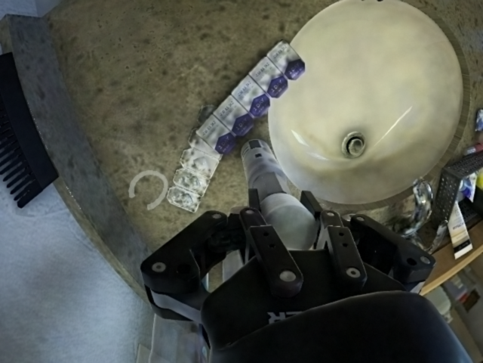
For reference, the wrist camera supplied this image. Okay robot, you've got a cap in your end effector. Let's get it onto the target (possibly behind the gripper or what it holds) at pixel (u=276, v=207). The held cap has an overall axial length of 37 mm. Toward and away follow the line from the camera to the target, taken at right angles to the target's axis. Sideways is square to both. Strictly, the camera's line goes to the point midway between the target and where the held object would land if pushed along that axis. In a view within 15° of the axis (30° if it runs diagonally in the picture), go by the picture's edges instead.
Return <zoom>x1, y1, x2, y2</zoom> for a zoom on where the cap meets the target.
<zoom>230, 160, 340, 270</zoom>
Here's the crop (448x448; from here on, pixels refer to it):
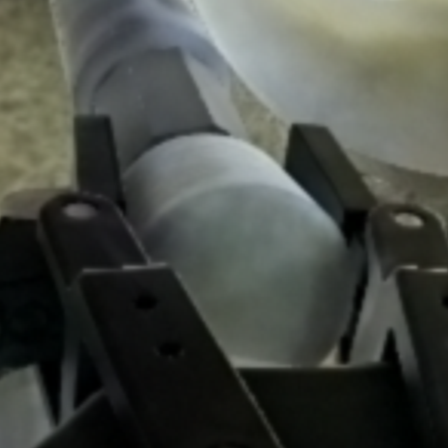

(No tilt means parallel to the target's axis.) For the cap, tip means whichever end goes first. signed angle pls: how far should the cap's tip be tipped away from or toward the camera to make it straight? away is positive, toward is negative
-21°

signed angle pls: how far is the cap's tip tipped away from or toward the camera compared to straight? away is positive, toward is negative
+21°

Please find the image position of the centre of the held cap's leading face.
(201,226)

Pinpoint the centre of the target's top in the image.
(189,191)

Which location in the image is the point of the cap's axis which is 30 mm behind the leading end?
(231,284)

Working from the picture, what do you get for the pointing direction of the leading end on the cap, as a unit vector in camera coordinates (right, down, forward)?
[0.01, -0.14, 0.99]

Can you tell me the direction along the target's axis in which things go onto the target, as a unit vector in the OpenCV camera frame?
[-0.09, -0.48, 0.87]

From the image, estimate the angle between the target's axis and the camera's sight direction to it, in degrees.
38°

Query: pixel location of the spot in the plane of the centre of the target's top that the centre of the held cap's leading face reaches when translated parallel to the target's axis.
(185,182)
